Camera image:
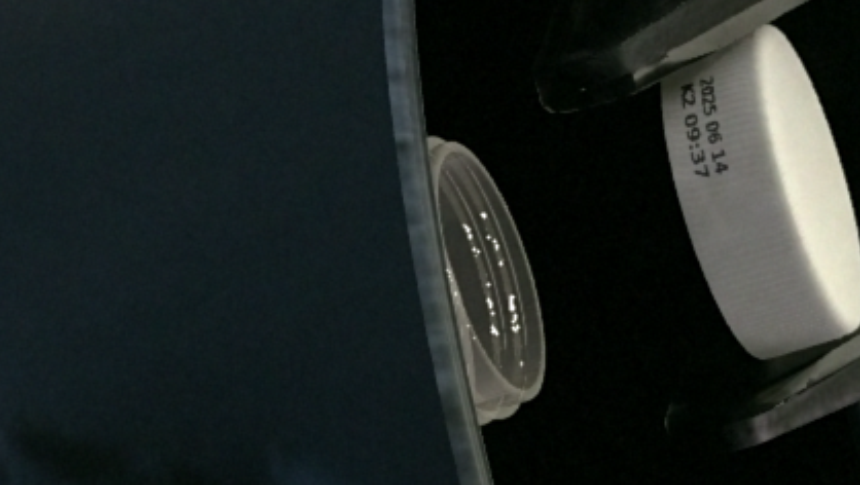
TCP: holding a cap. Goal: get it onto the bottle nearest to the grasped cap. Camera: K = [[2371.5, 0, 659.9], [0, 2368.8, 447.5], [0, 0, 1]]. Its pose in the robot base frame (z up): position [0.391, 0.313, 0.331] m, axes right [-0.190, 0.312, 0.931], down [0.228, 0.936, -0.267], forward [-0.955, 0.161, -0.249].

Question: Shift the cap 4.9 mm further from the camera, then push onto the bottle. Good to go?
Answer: Yes. It's already straight, so go ahead.

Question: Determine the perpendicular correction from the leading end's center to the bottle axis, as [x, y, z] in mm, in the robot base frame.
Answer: [-4.9, -0.4, 0.0]

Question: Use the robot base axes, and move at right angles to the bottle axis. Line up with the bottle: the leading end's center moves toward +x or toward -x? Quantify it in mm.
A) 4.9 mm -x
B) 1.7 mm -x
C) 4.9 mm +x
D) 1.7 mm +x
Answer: A

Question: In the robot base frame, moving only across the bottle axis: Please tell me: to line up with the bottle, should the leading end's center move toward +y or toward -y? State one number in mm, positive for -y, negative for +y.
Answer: 0.4

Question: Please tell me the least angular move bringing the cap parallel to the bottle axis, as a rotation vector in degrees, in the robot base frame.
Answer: [0, -2, 0]

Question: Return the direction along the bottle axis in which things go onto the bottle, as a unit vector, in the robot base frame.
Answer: [0.00, 0.00, -1.00]

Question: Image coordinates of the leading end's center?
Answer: [720, 205]

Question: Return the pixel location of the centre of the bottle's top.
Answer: [492, 270]

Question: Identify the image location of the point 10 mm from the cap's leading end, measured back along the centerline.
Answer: [796, 182]

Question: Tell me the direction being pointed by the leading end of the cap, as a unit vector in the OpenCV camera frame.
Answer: [-0.93, 0.25, 0.28]

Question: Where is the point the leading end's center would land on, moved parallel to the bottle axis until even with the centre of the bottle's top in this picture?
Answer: [483, 279]

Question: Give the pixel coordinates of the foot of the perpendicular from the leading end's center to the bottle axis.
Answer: [726, 197]

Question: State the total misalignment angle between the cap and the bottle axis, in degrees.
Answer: 2 degrees
